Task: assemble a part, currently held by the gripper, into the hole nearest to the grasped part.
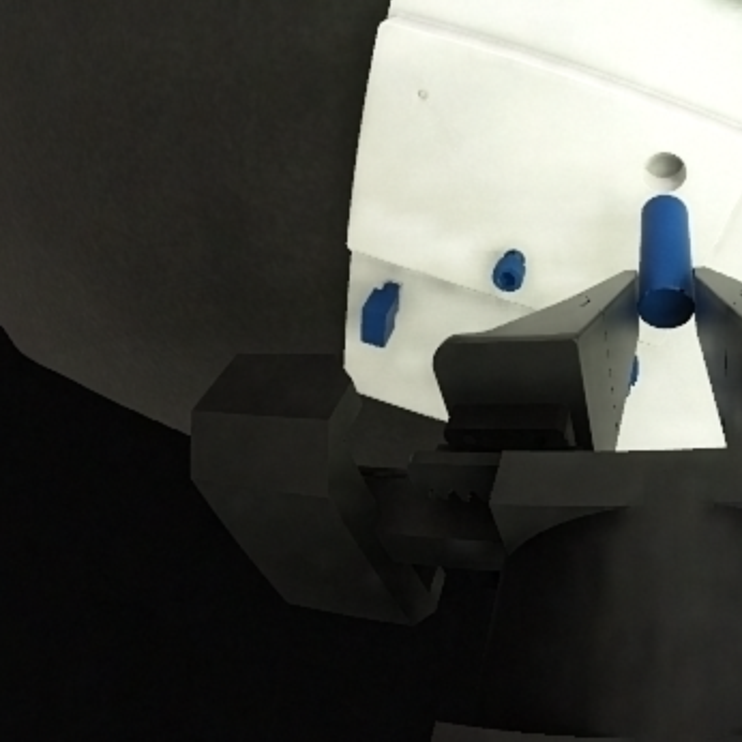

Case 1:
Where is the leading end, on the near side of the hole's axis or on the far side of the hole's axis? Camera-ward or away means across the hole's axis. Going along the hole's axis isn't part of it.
far side
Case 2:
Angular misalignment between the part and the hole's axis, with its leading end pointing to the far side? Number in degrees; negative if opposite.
-4
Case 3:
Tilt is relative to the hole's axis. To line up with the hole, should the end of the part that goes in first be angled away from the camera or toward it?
away
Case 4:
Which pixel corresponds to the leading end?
[664, 213]
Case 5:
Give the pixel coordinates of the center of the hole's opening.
[664, 173]
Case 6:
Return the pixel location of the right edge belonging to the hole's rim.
[686, 172]
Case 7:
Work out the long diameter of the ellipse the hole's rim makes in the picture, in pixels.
45 px
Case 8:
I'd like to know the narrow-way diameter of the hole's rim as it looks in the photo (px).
40 px
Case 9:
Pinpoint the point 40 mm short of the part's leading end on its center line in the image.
[666, 288]
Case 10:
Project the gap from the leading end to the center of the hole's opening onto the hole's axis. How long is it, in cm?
2.54 cm
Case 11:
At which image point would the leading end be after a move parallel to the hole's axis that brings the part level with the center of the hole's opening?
[663, 182]
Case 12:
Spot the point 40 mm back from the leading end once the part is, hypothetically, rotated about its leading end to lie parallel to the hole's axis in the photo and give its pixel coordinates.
[667, 280]
